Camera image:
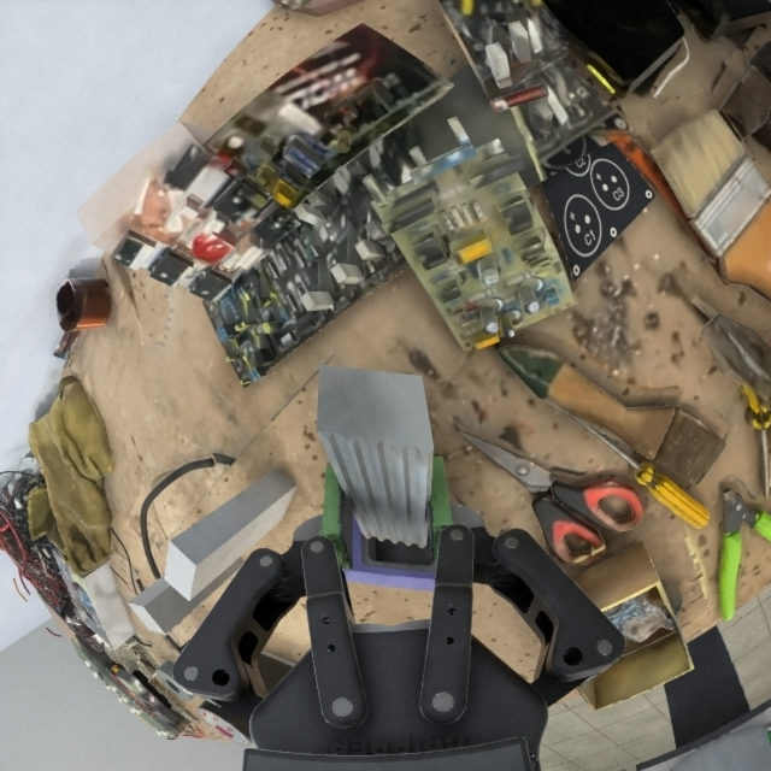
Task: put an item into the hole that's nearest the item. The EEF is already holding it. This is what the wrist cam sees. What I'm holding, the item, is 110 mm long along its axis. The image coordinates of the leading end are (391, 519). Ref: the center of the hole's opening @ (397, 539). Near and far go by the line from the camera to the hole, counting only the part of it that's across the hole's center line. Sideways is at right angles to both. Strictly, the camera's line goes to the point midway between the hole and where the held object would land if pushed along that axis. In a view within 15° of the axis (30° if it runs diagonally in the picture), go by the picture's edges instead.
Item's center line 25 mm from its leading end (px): (388, 503)
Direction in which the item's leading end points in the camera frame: [0.08, 0.62, 0.78]
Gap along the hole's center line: 7 mm
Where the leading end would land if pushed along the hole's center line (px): (395, 525)
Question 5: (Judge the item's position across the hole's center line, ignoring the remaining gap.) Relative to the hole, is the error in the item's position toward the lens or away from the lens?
Away from the lens
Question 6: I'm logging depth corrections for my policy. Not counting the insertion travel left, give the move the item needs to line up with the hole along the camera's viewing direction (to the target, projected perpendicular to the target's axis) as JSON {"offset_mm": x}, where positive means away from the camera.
{"offset_mm": -9}
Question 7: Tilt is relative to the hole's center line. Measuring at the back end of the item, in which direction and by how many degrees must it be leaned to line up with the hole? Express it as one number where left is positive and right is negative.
+6°
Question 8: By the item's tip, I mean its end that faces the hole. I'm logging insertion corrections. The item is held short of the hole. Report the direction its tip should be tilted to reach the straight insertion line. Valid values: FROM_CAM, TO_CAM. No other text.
TO_CAM
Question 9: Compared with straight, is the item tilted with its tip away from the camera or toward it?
It's tilted with its tip away from the camera.
